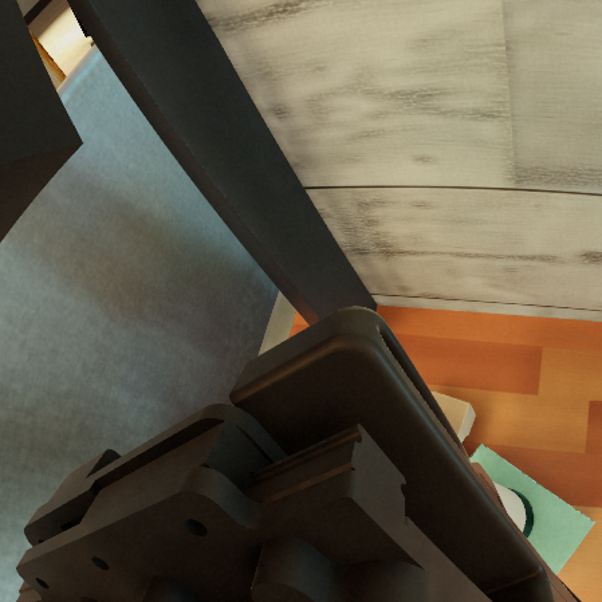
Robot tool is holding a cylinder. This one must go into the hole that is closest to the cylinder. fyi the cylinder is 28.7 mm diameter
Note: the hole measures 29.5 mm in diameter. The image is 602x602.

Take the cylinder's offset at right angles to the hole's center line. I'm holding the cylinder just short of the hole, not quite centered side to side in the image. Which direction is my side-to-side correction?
Rightward.
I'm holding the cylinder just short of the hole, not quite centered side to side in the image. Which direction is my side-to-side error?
Leftward.
